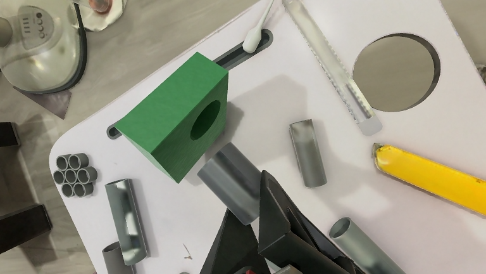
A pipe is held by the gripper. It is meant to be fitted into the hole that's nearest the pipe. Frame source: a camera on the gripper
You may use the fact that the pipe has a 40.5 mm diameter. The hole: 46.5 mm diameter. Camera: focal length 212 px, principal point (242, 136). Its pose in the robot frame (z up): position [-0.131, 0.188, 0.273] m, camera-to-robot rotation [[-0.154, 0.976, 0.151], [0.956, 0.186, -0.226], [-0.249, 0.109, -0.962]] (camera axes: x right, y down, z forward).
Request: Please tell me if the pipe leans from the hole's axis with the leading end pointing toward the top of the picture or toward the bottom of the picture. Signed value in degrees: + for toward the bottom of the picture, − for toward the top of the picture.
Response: -10

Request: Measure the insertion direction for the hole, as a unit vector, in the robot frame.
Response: [-0.39, -0.92, 0.00]

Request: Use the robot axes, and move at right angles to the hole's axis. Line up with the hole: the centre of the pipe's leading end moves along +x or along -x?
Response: -x

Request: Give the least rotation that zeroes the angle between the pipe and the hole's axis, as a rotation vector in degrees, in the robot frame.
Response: [1, 0, 11]

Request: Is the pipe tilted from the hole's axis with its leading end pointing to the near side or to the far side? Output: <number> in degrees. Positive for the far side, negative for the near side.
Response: -5

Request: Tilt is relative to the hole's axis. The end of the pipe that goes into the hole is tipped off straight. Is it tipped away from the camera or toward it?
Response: toward

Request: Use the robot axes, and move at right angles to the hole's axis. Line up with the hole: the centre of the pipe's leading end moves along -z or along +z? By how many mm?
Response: Can't tell exactly from this view: probably between 32 mm -z and 21 mm -z. I'd look again from closer, or from another side.

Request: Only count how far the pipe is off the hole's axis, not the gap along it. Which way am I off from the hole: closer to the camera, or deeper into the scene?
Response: Closer to the camera.

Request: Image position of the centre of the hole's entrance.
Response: (206, 120)

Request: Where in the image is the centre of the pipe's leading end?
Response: (214, 158)

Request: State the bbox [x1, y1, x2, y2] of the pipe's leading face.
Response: [196, 141, 231, 175]

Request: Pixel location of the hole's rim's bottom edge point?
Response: (191, 140)

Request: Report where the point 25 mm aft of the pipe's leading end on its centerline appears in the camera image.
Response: (234, 179)

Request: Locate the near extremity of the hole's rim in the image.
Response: (199, 114)

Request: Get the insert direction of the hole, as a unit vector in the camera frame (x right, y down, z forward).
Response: [-0.82, -0.56, 0.15]

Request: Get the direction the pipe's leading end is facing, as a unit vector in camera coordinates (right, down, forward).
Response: [-0.71, -0.70, 0.08]

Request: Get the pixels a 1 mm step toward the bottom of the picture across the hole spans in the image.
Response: 1.0

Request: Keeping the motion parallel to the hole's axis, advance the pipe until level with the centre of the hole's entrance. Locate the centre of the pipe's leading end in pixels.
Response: (185, 137)

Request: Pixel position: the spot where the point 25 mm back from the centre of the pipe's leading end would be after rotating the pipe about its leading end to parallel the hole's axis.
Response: (237, 175)
